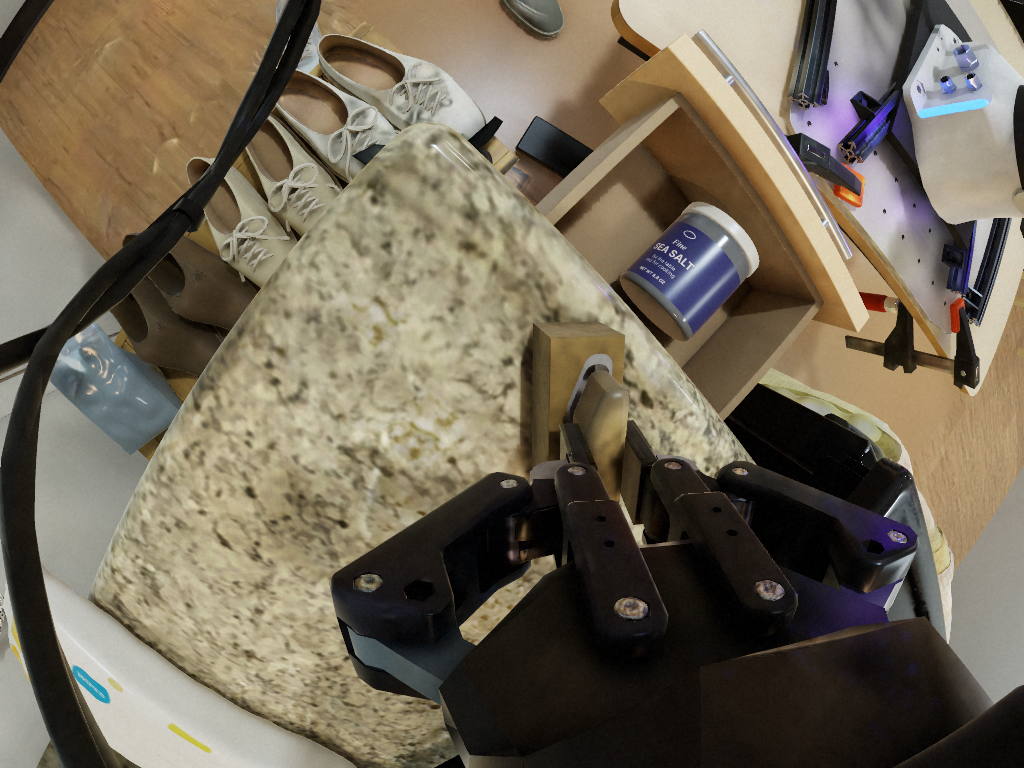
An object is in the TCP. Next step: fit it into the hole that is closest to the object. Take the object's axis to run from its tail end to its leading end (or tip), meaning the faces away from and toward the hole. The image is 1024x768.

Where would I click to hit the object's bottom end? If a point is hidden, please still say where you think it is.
(588, 438)
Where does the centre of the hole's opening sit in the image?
(586, 434)
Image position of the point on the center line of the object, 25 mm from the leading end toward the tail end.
(601, 467)
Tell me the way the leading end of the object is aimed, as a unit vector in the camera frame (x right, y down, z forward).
[-0.03, -0.28, 0.96]
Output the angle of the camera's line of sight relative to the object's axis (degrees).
25.1°
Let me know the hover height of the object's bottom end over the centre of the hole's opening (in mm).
3 mm
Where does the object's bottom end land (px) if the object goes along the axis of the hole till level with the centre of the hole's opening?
(586, 435)
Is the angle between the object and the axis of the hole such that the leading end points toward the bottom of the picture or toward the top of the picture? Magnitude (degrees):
Down, 0.6°
